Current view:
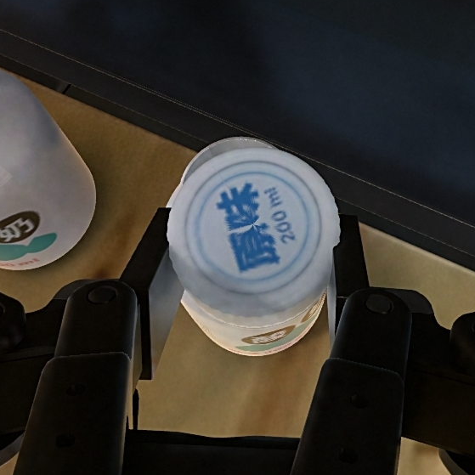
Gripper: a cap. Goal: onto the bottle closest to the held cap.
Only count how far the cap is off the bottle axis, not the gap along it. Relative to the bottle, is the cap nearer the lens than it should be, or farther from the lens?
Nearer
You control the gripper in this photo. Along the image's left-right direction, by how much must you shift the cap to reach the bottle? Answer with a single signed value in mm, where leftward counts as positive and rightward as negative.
+2.1 mm
